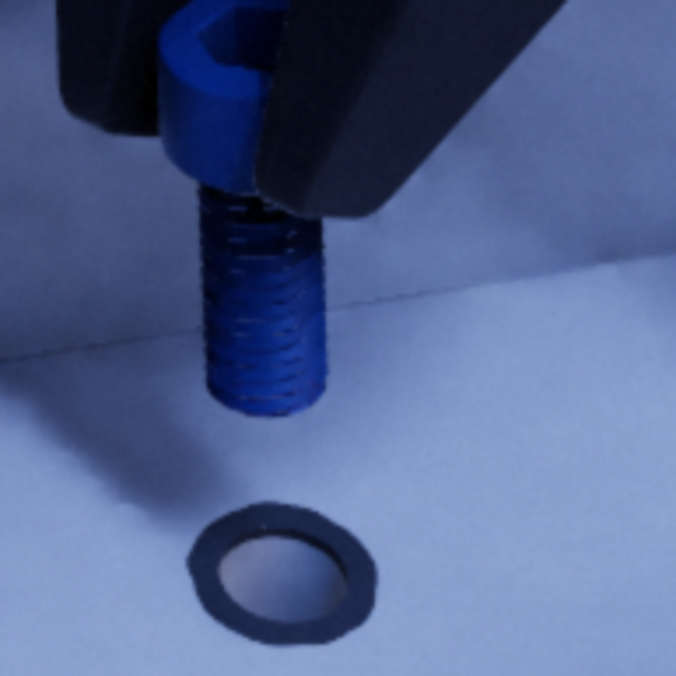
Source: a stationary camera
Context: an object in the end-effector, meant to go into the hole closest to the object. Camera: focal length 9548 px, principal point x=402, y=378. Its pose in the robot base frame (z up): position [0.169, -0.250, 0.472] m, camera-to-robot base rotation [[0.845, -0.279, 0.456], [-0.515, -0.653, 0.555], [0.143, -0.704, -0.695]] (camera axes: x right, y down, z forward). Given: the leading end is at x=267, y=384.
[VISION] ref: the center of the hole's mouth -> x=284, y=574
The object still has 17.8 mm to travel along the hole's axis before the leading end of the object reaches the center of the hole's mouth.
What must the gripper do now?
Swing the object's top 10 deg to the right and 5 deg toward the viewer, pivoting on its leading end. Shift the object 3 mm to the right and 1 mm away from the viewer. Then slide it straight in.
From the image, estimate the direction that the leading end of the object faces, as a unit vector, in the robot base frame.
[0.08, -0.18, -0.98]
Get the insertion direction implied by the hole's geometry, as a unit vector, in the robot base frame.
[0.00, 0.00, -1.00]
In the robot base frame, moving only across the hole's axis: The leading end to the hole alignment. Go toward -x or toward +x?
+x
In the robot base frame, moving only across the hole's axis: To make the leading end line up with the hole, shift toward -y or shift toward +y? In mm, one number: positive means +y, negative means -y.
-2
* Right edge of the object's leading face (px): x=328, y=387
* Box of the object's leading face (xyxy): [205, 346, 328, 422]
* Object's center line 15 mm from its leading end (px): x=260, y=202
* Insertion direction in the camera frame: [-0.14, 0.70, 0.70]
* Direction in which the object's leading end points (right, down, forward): [0.02, 0.79, 0.62]
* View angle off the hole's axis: 45 deg
